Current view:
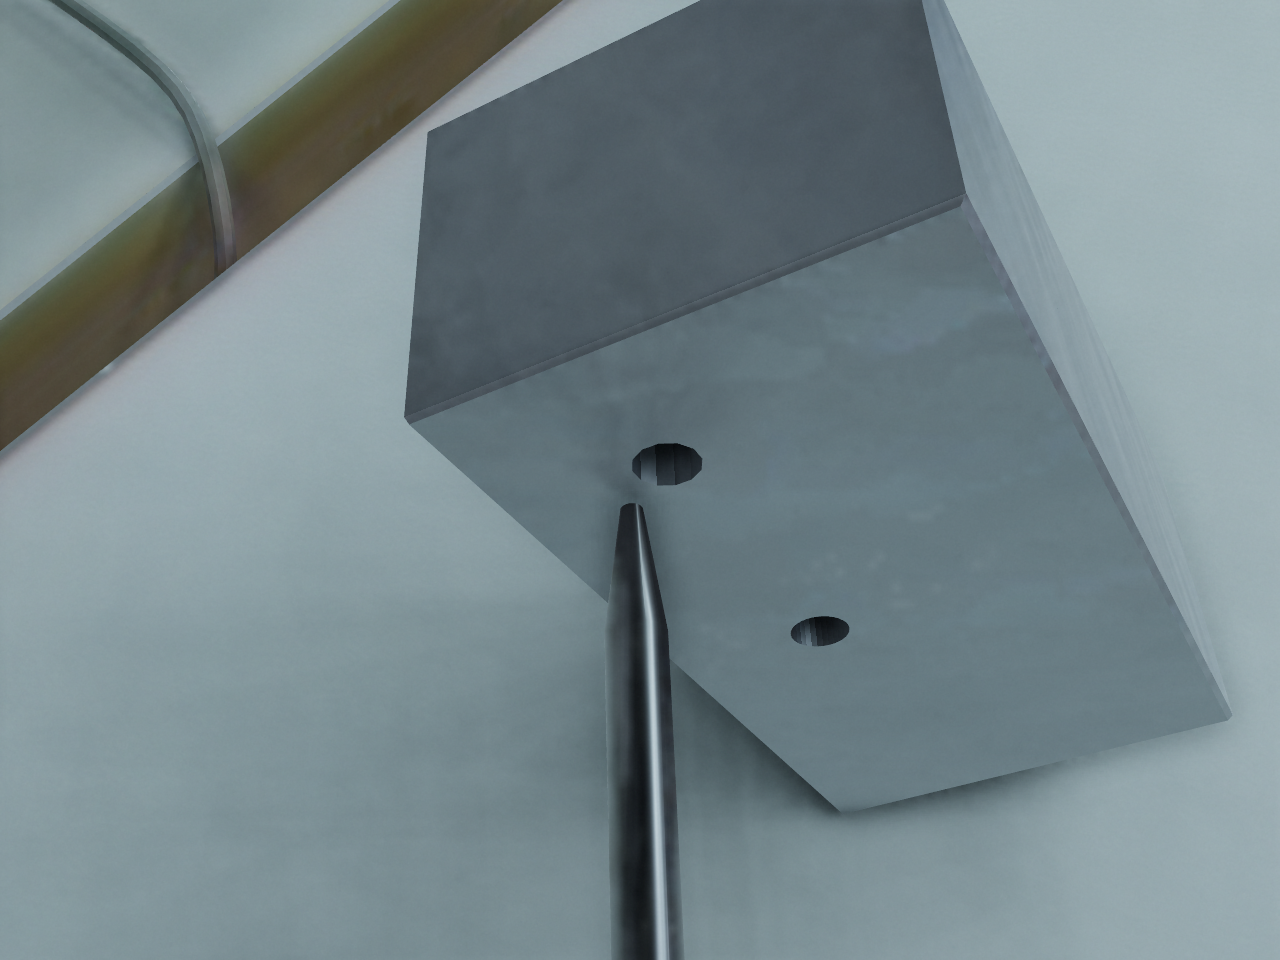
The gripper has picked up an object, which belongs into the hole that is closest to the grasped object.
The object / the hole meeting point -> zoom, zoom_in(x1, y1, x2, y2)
zoom_in(400, 420, 910, 930)
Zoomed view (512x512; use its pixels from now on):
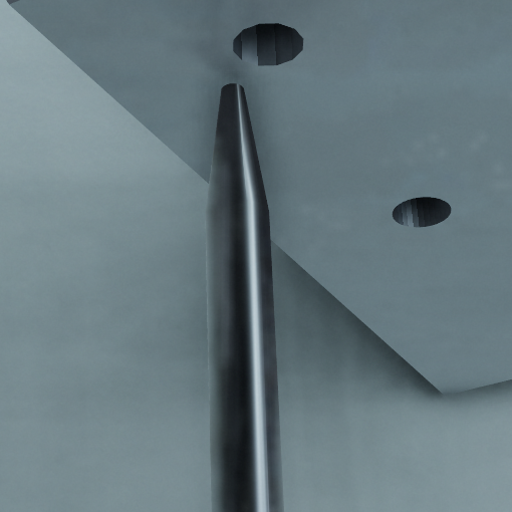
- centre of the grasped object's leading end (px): (232, 90)
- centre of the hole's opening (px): (268, 45)
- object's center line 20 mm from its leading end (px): (240, 326)
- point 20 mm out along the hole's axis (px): (280, 280)
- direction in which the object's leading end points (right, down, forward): [-0.03, -0.80, 0.59]
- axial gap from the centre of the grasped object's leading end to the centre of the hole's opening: 1.4 mm
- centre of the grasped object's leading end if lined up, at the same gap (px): (268, 59)
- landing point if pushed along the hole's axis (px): (232, 75)
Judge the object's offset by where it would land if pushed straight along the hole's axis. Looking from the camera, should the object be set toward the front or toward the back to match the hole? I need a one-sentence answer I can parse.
It should be set toward the front.
